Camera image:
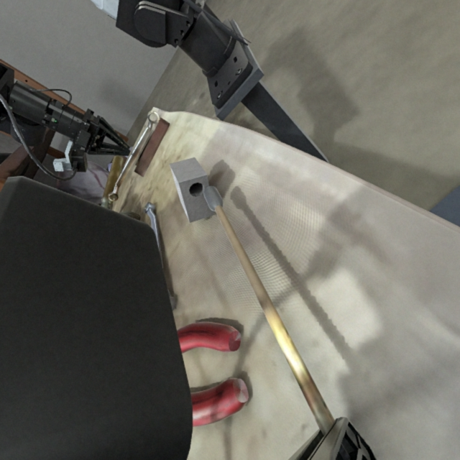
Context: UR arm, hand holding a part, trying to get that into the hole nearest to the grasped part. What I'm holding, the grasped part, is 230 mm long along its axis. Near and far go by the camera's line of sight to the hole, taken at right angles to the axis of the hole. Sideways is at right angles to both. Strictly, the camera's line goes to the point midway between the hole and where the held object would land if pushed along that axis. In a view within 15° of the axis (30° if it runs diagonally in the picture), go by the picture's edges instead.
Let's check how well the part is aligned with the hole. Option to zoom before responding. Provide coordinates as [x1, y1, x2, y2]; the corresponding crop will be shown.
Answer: [150, 150, 250, 250]
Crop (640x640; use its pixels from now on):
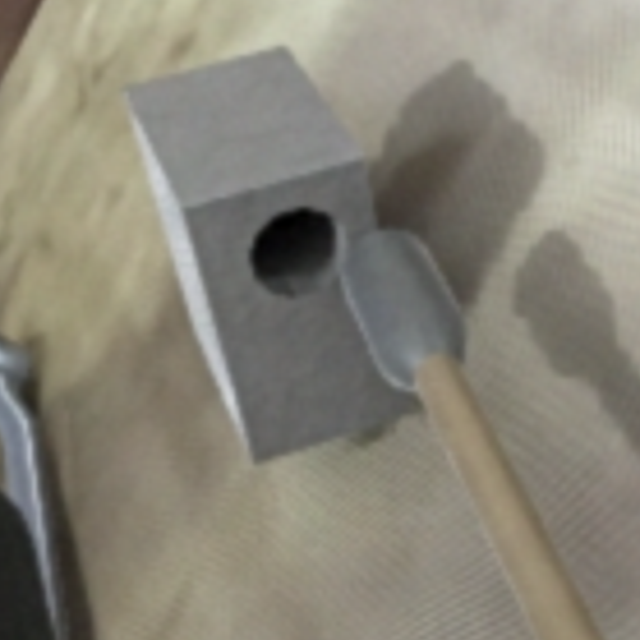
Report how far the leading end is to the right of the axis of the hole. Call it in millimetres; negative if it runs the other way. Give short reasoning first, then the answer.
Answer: Leading end at (385, 269), hole at (299, 253)
Gap along the axis ≈ 10.2 mm
Pushed straight in, it lands at (364, 237)
Its miss has a component of 63.7 px to the right
Scale that way ≈ 6.45 px/mm
Offset = 63.7 / 6.45 = 9.9 mm
So: 9.9
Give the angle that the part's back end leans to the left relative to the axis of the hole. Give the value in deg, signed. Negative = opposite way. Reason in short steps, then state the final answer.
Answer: Leading end at (385, 269)
50 mm back along its center line: (487, 473)
If it were straight, that would be at (510, 460)
The difference has a component of 26.1 px to the left
At about 7.92 px/mm, that's 26.1 / 7.92 = 3.3 mm
Its back end leans asin(3.3 / 50) = 4° that way, so its leading end points to the right
So: 4
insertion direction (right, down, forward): [-0.38, -0.60, 0.70]
